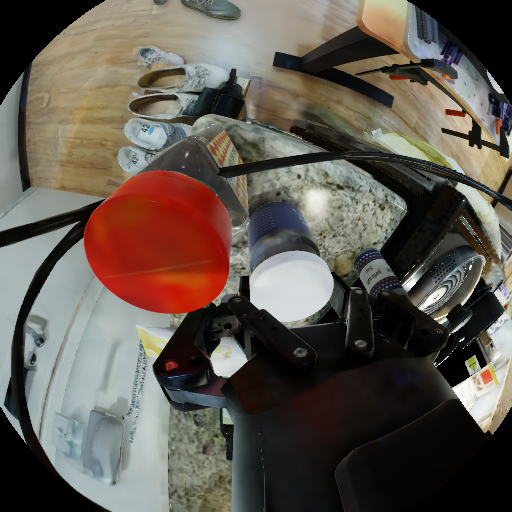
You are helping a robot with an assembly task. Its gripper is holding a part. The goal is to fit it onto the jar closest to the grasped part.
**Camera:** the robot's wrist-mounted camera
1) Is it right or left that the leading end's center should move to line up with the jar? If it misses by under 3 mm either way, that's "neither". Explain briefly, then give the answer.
Leading end at (290, 285), jar at (288, 277)
Gap along the axis ≈ 11.8 mm
Pushed straight on, it lands at (287, 274)
Its miss has a component of 0.5 px left
Scale that way ≈ 1.21 px/mm
Offset = 0.5 / 1.21 = 0.4 mm
Answer: neither

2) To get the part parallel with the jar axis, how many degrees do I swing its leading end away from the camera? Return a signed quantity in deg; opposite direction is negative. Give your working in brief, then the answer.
If it were straight, the part would be seen about 51° from end-on
It's seen about 44° from end-on
Its rear end leans 51 - 44 = 7° closer to the camera, so its leading end points farther from the camera
Answer: -7

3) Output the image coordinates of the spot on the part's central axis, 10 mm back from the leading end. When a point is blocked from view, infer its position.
(292, 294)

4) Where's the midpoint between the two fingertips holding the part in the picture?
(287, 282)

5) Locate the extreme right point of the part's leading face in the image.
(330, 275)

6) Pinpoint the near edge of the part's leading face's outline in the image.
(281, 251)

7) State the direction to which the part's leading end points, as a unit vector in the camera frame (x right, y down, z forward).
[-0.03, -0.57, 0.82]

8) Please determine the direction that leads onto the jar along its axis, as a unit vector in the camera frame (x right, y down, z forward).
[-0.07, -0.65, 0.76]

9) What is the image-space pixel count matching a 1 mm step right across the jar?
1.2

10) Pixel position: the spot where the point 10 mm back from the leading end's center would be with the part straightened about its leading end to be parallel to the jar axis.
(292, 295)

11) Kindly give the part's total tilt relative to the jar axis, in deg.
7 degrees
